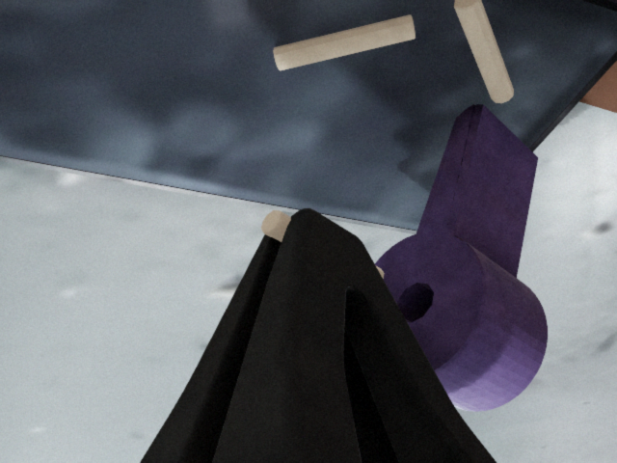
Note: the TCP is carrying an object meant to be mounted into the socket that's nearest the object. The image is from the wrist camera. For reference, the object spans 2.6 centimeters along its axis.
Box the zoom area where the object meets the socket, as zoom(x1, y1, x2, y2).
zoom(270, 170, 540, 440)
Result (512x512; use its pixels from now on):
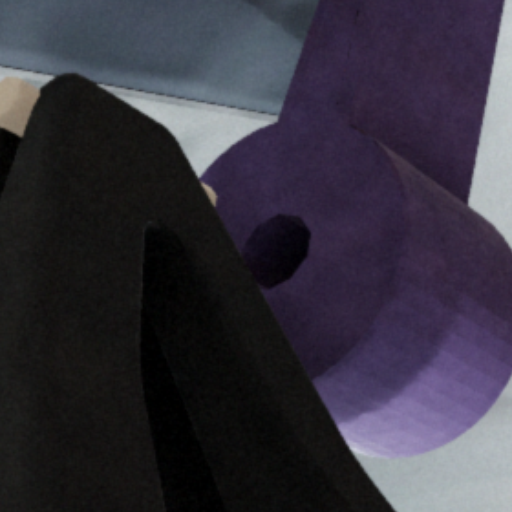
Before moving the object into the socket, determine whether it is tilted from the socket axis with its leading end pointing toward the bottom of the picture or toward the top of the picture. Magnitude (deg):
up, 1 degree
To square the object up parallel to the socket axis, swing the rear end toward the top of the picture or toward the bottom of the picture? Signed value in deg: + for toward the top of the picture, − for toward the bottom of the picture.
1
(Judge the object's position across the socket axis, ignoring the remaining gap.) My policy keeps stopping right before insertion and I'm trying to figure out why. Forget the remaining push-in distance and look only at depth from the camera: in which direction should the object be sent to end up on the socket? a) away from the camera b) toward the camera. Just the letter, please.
a
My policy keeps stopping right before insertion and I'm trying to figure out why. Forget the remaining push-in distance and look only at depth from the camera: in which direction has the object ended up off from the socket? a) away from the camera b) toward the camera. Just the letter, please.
b
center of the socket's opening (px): [273, 251]
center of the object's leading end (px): [199, 207]
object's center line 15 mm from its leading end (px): [92, 148]
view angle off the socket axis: 41 degrees
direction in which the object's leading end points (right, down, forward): [0.68, 0.39, 0.62]
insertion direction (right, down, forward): [0.67, 0.39, 0.63]
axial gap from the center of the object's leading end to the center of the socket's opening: 16.8 mm
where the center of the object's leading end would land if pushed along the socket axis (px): [299, 264]
